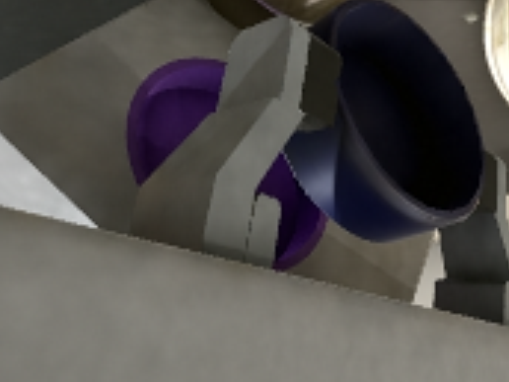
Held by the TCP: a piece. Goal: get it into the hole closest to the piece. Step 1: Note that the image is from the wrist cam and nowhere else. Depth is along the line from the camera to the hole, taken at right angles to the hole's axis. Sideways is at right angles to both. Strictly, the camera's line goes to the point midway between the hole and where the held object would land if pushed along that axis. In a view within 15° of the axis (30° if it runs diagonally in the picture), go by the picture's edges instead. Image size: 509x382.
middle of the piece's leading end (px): (354, 135)
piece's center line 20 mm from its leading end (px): (416, 102)
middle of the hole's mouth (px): (240, 158)
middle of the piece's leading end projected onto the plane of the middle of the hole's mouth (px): (276, 188)
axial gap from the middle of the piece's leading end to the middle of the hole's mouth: 33 mm

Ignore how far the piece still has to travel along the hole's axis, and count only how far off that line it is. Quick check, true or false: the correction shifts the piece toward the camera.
True

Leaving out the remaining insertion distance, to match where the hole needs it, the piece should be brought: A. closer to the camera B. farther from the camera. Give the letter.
A
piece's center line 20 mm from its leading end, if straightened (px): (412, 95)
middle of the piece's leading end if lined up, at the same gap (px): (315, 100)

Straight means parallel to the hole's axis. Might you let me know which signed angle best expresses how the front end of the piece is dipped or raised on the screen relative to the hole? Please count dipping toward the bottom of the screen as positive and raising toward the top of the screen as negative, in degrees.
-5°

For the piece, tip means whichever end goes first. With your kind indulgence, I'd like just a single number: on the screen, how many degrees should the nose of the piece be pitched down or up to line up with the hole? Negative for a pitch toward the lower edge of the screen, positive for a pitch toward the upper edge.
-5°
